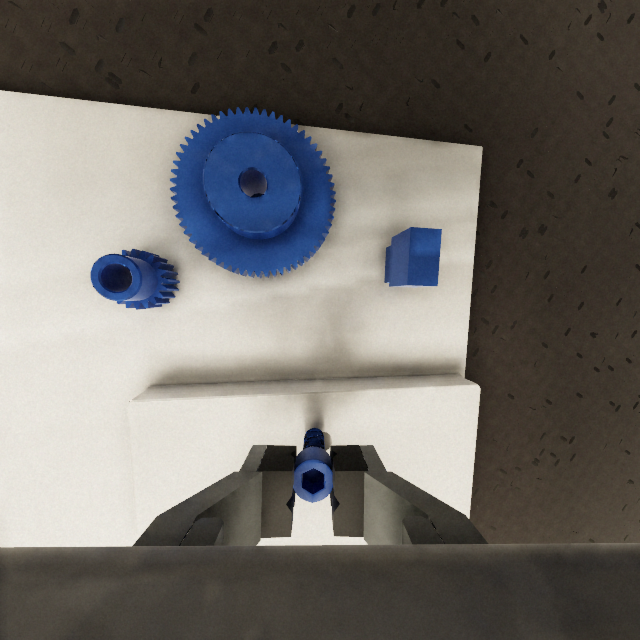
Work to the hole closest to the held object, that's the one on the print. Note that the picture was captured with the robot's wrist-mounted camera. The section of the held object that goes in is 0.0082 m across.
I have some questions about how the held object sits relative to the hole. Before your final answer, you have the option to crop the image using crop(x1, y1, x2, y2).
crop(250, 390, 390, 530)
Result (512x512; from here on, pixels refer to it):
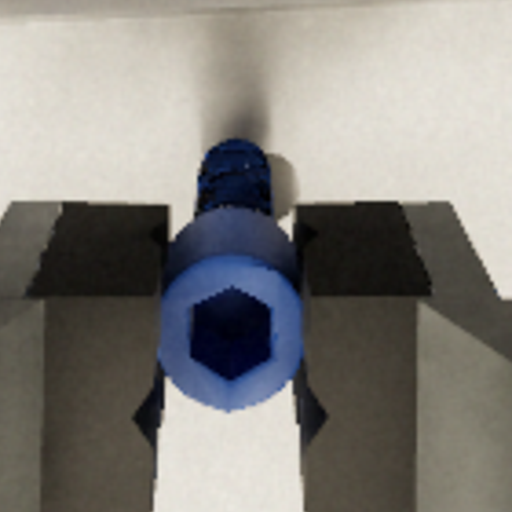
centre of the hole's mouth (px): (262, 190)
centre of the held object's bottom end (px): (234, 172)
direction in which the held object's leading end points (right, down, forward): [-0.01, 0.03, 1.00]
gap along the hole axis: 2.1 mm
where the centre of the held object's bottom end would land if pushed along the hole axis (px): (232, 162)

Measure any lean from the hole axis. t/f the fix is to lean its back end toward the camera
false

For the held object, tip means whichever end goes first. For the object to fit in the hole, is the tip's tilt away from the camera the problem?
Yes

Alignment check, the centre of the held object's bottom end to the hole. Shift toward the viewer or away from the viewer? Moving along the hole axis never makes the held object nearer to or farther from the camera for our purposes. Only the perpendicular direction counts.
away

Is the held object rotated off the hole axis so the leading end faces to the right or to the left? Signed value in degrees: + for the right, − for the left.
6

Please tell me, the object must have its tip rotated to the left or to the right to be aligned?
To the left.
